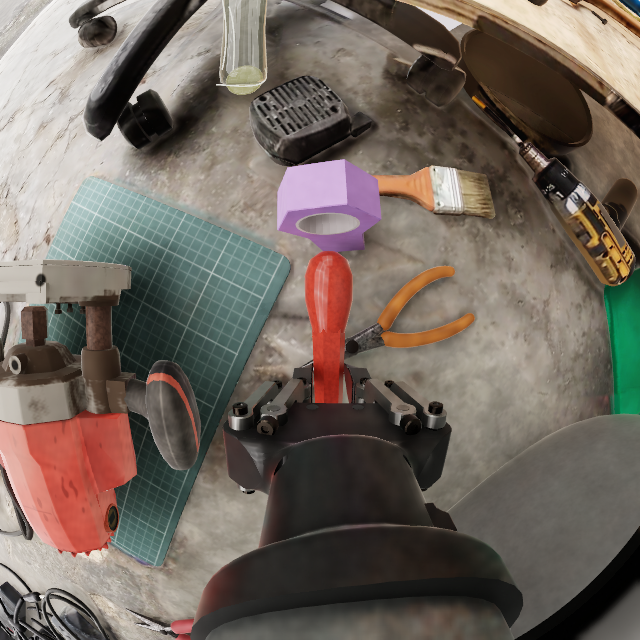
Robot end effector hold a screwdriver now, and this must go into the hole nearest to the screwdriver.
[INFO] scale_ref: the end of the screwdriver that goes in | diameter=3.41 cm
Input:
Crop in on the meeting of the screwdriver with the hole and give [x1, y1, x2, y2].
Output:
[170, 140, 440, 410]
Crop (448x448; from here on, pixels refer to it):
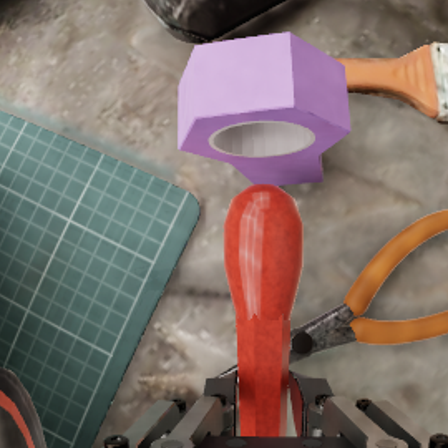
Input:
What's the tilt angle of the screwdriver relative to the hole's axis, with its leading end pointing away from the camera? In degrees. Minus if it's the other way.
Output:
-1
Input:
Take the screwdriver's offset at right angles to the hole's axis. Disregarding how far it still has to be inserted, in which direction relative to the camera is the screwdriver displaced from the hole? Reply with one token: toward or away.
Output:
away
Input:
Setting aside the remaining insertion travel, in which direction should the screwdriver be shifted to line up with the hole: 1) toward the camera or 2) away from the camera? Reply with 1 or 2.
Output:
1
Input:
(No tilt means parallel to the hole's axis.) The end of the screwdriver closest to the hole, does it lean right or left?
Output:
It leans right.
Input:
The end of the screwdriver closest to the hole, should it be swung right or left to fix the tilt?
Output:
It should be swung left.
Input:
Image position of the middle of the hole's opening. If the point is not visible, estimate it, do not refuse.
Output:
[261, 140]
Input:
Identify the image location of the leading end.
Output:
[263, 187]
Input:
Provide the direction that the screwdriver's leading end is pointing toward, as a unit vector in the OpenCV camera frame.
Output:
[0.00, -1.00, 0.04]
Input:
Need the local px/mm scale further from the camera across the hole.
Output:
0.8
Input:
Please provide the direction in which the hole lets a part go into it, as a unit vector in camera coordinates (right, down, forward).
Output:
[-0.03, -1.00, 0.05]
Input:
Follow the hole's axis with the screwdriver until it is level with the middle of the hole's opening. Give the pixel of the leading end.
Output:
[261, 158]
